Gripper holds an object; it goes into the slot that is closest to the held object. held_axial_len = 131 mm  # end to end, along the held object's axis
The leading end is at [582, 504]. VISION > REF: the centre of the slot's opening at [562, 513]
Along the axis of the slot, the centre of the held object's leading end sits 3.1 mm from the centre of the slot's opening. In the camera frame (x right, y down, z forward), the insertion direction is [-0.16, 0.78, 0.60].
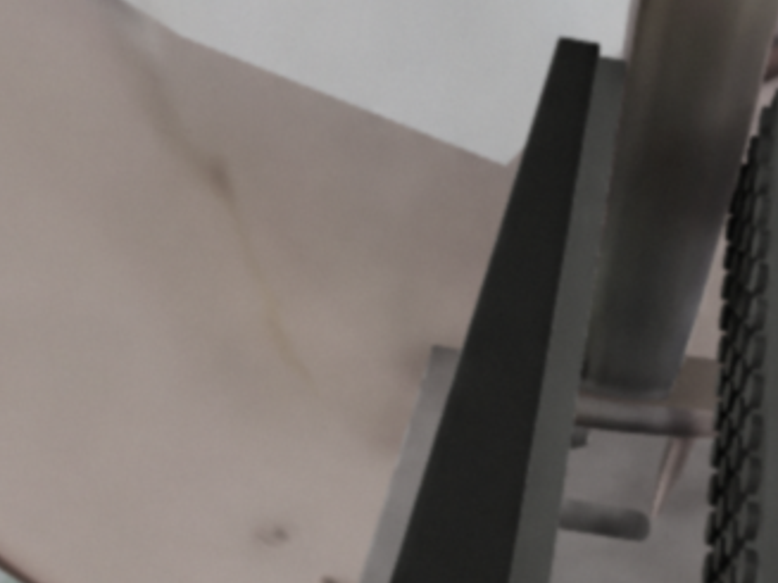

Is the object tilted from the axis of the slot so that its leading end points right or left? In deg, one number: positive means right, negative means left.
1
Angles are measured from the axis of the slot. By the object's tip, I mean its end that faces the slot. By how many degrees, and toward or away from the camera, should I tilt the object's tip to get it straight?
6 degrees, toward the camera.
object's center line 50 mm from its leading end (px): [632, 287]
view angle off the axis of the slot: 41°
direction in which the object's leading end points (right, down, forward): [-0.13, 0.72, 0.68]
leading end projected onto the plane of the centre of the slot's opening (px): [579, 516]
